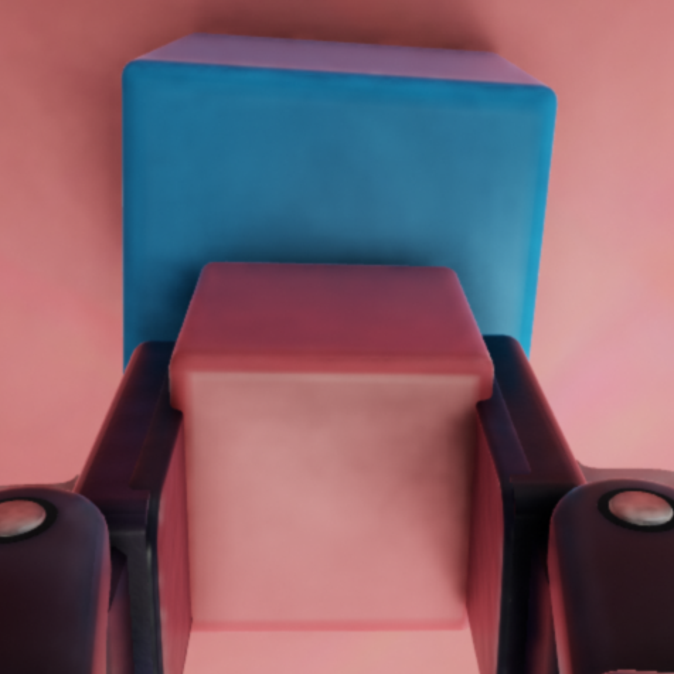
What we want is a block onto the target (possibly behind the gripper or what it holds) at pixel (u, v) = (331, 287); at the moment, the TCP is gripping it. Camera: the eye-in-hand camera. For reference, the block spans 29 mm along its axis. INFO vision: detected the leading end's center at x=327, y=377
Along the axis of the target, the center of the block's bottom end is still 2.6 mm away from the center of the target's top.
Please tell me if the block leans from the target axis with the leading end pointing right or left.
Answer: Left

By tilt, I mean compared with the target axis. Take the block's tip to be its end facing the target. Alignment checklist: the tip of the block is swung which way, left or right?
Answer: left

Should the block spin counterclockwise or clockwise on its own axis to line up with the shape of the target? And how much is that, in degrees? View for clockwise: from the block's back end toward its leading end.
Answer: 1 degree clockwise

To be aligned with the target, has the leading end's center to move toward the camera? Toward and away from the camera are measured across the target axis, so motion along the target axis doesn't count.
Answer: Yes

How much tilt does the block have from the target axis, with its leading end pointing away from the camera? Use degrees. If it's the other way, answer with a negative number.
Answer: -1

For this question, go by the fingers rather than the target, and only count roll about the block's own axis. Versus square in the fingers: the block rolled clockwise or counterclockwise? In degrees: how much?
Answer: 1 degree clockwise
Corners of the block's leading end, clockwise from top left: x=202, y=257, x=456, y=263, x=442, y=486, x=204, y=486
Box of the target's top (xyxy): [118, 61, 561, 484]
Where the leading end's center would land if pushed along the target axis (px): x=327, y=369
